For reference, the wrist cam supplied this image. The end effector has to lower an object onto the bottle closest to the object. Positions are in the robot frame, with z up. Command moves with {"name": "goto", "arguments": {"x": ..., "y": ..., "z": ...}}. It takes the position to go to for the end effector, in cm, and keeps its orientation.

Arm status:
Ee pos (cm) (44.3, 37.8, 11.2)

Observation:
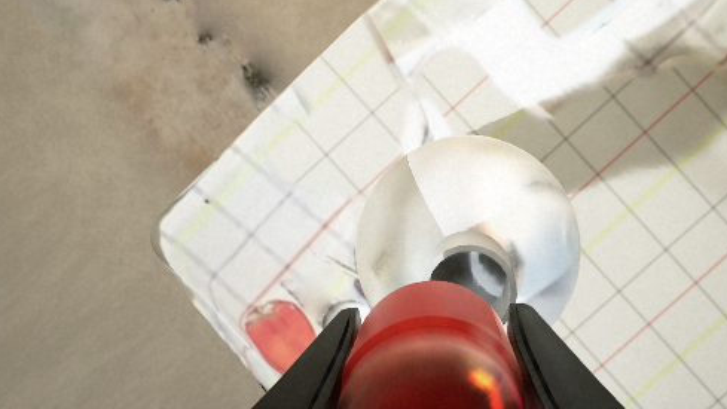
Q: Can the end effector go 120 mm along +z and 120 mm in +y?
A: {"name": "goto", "arguments": {"x": 44.3, "y": 49.8, "z": 23.2}}
